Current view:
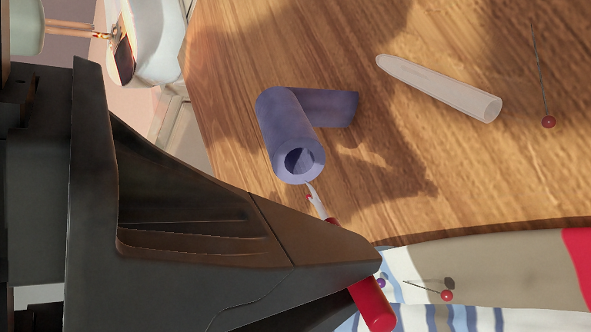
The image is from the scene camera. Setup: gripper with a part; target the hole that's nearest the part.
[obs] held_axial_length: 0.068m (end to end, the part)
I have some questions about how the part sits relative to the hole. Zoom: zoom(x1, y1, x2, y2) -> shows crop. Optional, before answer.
zoom(240, 120, 360, 240)
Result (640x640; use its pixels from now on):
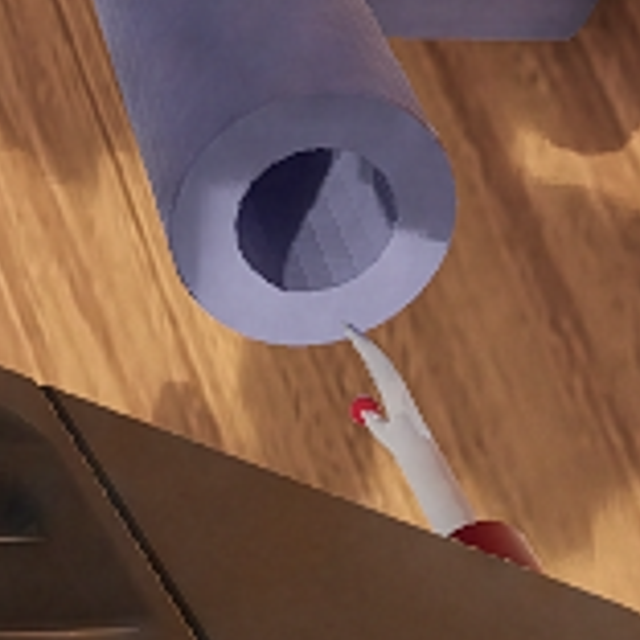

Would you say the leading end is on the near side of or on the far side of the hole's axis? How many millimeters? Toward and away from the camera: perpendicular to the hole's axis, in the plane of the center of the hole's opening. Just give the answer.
0.9 mm to the near side

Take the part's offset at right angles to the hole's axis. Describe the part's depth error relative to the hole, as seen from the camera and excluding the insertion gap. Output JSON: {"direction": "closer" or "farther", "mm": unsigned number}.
{"direction": "closer", "mm": 0.9}

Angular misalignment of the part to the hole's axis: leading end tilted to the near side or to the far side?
far side

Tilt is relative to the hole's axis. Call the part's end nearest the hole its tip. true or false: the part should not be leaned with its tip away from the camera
true

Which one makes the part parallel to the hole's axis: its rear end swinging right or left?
left

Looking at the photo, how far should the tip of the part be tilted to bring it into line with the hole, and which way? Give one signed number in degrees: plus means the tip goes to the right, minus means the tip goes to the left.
3°
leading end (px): (348, 322)
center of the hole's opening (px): (316, 222)
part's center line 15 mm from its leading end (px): (411, 438)
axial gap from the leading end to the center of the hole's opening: 14.4 mm
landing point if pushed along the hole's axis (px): (304, 216)
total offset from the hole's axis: 1.1 mm
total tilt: 4°
